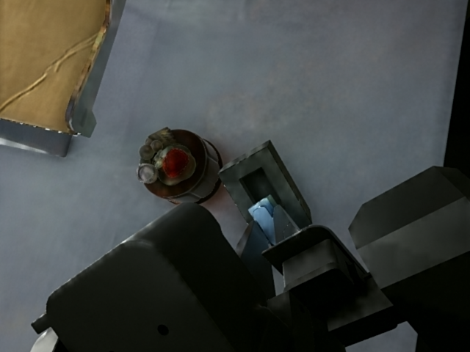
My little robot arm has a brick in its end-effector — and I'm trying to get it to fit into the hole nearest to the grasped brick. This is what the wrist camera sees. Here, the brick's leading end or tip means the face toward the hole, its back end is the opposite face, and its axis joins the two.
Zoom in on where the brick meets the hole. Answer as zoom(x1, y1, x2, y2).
zoom(170, 110, 320, 260)
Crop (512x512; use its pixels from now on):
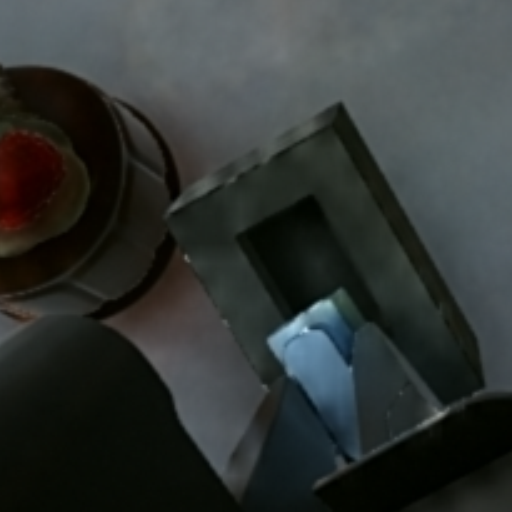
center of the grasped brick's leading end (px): x=354, y=373
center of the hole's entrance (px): x=315, y=286
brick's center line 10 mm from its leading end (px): x=342, y=388
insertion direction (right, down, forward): [0.17, -0.27, 0.95]
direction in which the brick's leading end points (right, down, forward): [0.35, -0.15, 0.92]
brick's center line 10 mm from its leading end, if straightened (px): x=352, y=394
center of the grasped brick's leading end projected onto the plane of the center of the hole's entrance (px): x=355, y=365
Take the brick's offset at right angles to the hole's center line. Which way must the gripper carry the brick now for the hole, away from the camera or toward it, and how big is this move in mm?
Toward the camera, 15.1 mm.
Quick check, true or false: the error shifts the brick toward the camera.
False
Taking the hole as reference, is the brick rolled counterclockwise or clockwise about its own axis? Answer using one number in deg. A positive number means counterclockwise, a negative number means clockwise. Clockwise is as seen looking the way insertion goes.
6
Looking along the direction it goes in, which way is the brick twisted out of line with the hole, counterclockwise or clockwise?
It's twisted 6° counterclockwise out of line.
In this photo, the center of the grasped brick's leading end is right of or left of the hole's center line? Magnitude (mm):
10.9 mm right
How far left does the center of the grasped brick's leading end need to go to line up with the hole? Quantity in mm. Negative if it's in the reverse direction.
10.9
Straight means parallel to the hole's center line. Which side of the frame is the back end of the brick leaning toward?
Left
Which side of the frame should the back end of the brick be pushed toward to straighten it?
Right
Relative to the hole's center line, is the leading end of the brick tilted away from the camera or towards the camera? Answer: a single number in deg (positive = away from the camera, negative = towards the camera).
4
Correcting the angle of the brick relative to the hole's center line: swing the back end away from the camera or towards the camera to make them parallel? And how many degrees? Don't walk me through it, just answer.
4° away
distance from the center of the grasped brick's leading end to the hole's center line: 18.6 mm
